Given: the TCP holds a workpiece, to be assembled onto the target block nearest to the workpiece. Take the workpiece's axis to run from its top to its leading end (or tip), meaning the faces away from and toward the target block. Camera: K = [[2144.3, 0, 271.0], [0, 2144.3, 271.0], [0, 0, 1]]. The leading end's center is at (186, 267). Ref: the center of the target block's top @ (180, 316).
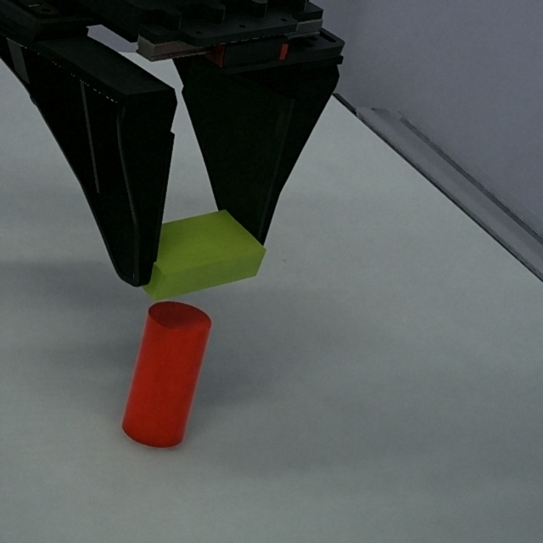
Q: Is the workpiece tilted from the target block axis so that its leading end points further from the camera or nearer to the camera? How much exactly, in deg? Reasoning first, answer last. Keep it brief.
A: If it were straight, the workpiece would be seen about 66° from end-on
It's seen about 55° from end-on
Its top leans 66 - 55 = 11° nearer to the camera, so its leading end points further from the camera
Answer: 11° further
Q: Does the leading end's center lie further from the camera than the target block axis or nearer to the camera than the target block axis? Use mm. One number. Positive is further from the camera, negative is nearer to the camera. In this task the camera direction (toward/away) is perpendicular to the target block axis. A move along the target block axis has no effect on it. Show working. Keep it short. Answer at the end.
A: Leading end at (186, 267), target block at (180, 316)
Gap along the axis ≈ 19.2 mm
Pushed straight on, it lands at (175, 313)
Its miss has a component of 1.6 px further from the camera
Scale that way ≈ 1.15 px/mm
Offset = 1.6 / 1.15 = 1.4 mm
Answer: 1.4
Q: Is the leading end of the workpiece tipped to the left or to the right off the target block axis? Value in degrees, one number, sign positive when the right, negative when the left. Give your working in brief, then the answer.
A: Leading end at (186, 267)
10 mm back along its center line: (194, 247)
If it were straight, that would be at (192, 243)
The difference has a component of 2.9 px to the right
At about 2.7 px/mm, that's 2.9 / 2.7 = 1.1 mm
Its top leans asin(1.1 / 10) = 6° that way, so its leading end points to the left
Answer: -6
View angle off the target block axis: 64°
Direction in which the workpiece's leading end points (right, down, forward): [-0.32, 0.77, 0.56]
